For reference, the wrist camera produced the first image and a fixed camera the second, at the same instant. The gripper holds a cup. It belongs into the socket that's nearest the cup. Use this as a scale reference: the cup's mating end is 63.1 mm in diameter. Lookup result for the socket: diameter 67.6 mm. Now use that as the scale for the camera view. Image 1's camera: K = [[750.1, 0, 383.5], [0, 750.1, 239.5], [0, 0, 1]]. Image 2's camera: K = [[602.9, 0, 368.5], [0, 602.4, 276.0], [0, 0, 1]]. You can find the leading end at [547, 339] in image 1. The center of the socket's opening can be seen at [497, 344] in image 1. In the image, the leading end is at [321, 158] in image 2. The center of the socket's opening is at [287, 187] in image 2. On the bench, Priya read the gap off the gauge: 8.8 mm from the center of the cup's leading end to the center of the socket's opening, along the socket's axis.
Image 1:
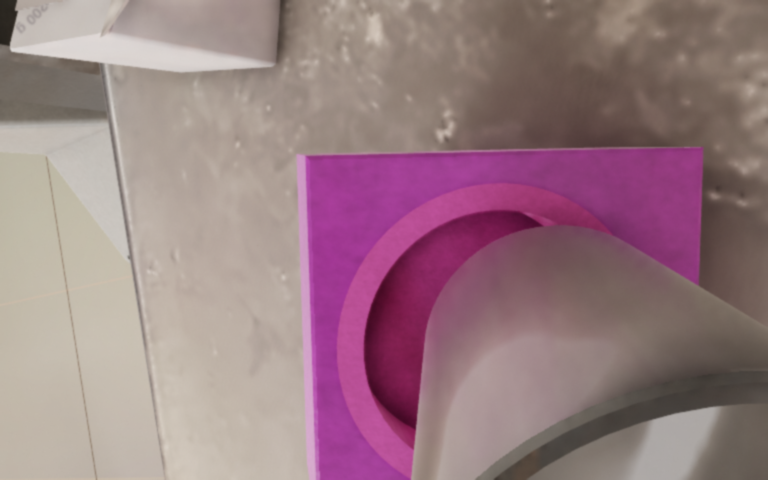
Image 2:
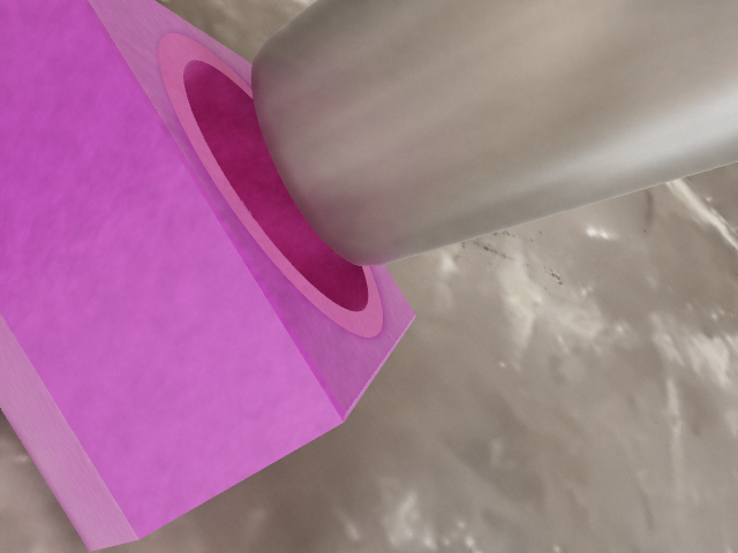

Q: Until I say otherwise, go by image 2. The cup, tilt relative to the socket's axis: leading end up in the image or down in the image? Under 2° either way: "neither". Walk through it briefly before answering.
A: Leading end at [321, 158]
50 mm back along its center line: [515, 62]
If it were straight, that would be at [498, 36]
The difference has a component of 30.0 px down in the image
At about 4.57 px/mm, that's 30.0 / 4.57 = 6.6 mm
Its rear end leans asin(6.6 / 50) = 8° that way, so its leading end points up in the image
Final answer: up
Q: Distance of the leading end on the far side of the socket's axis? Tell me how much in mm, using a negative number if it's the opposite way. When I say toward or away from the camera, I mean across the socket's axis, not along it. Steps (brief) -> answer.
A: Image 2: leading end at [321, 158], socket at [287, 187]
Image 1: leading end at [547, 339], socket at [497, 344]
Let g be the gap along the axis, d the offset away from image 2's camera, and s the offset downward in image 2
s ≈ -0.8 mm
In image 2 it looks 11.0 mm out along the axis: 0.97 g + 0.24 d = 11.0
In image 1 it looks -8.8 mm across the axis (down is positive): -0.81 d + 0.58 s = -8.8
Solving: g = 8.8 mm, d = 10.3 mm
Final answer: +10.3
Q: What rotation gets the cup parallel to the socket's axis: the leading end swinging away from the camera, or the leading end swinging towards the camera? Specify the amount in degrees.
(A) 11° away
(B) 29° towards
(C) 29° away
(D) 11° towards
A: D
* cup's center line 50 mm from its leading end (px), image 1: [606, 457]
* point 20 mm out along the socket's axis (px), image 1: [524, 367]
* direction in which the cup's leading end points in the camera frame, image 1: [0.00, -0.29, 0.96]
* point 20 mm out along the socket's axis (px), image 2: [357, 138]
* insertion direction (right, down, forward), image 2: [-0.83, 0.52, 0.21]
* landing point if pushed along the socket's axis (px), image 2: [293, 178]
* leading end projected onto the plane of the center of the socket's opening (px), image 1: [534, 330]
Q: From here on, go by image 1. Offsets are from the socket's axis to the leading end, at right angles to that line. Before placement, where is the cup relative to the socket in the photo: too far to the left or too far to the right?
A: It's too far to the right.
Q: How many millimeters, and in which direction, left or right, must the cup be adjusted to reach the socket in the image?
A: 9.7 mm, left
